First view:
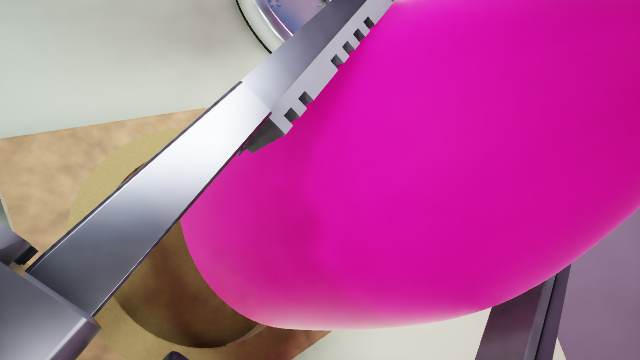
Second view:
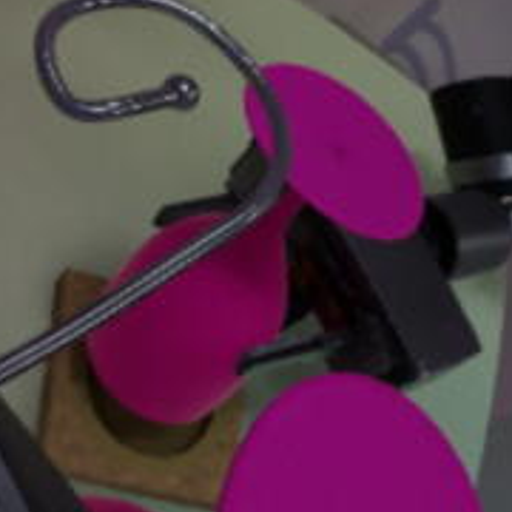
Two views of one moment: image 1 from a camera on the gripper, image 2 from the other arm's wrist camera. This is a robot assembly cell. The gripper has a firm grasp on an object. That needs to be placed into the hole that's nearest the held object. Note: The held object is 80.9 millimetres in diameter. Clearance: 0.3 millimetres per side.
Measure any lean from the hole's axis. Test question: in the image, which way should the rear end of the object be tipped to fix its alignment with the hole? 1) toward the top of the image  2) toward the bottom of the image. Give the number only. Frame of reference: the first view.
1
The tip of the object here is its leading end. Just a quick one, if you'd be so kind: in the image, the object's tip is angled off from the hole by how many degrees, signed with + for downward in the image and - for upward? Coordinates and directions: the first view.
-7°
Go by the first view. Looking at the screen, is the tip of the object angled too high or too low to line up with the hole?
Too high
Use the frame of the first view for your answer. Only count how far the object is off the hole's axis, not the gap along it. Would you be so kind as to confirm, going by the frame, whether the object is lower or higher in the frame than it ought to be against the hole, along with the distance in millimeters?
Higher, 3 mm
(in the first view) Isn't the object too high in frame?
Yes
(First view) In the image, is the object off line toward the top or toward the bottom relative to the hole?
Toward the top
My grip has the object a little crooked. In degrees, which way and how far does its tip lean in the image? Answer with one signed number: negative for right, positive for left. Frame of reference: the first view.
5°
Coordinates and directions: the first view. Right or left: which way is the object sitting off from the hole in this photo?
right
